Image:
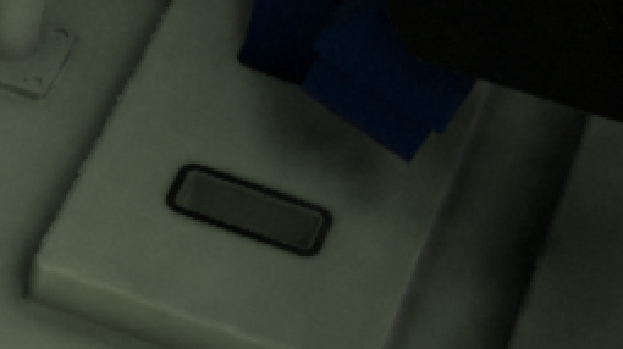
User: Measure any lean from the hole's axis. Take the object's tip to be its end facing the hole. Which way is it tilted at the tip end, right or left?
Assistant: left

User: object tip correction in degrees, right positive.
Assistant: 12

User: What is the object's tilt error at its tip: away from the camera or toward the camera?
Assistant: The tip is off by 8° away from the camera.

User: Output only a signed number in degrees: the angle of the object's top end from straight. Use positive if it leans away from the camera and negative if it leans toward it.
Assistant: -8

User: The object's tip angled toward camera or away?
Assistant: away

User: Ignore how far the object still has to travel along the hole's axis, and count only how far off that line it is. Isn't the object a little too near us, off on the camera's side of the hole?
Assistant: Yes

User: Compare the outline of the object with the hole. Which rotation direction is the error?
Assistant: Clockwise

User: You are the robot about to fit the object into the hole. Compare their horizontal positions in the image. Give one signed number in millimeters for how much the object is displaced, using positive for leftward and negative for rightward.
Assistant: -11.8 mm

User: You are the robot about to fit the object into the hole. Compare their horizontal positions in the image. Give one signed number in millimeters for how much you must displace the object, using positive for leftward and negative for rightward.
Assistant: +11.8 mm

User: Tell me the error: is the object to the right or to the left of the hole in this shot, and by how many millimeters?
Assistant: To the right, 11.8 millimeters
